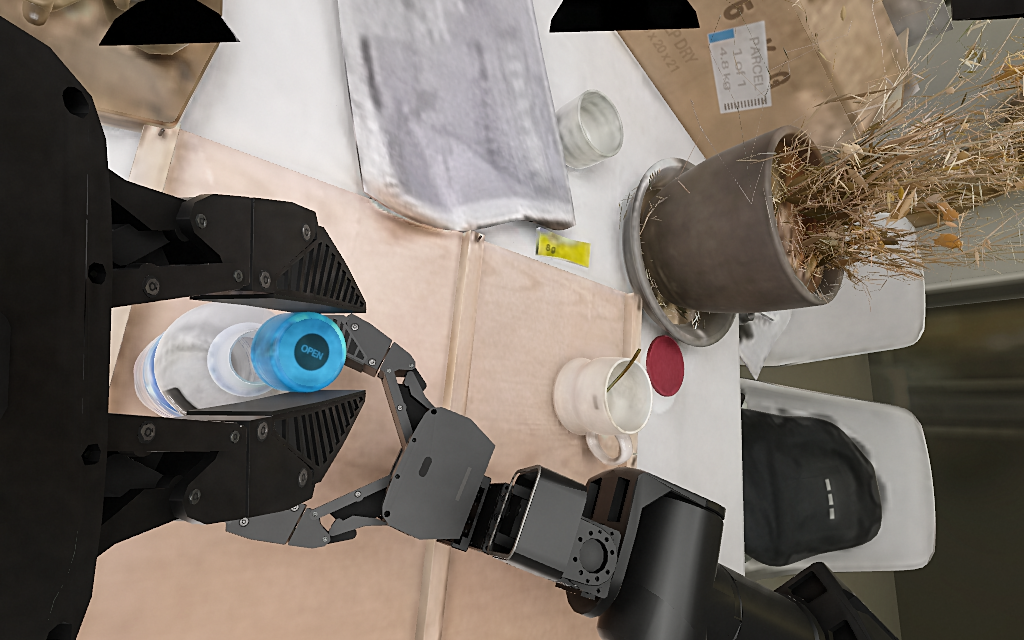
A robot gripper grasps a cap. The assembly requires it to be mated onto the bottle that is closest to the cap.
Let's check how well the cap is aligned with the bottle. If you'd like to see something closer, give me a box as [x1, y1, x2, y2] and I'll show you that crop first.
[180, 260, 370, 450]
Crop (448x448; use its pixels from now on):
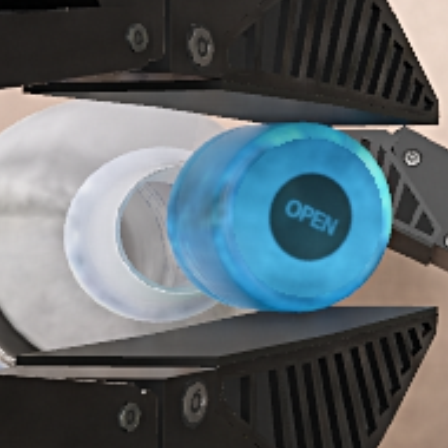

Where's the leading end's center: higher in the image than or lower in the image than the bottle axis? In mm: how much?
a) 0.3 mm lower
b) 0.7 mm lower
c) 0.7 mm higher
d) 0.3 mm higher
c

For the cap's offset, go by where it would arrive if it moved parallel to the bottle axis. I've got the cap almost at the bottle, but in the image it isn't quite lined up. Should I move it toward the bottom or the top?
bottom

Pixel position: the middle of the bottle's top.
(185,228)

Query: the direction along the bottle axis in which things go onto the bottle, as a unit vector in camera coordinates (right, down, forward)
[-0.63, 0.12, 0.76]

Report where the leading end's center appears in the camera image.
(260,216)

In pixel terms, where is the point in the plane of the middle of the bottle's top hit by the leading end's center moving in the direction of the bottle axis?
(215,226)

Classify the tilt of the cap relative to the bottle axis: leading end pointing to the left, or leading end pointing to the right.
Left

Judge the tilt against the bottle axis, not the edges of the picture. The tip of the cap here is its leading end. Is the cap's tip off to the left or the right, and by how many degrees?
The left, 10°

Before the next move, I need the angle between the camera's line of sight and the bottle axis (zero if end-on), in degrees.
14

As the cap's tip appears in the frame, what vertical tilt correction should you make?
Tip tilted down

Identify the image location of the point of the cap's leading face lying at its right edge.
(344,221)

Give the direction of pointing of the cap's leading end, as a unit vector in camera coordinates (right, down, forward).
[-0.76, 0.03, 0.65]

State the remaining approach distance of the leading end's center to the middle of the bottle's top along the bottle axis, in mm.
Can't tell exactly from nearly end-on: about 7 to 33 mm. A look from the side would settle it.

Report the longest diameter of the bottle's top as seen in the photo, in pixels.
149

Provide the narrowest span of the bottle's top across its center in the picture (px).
137

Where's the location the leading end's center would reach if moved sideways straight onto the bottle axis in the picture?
(228,219)
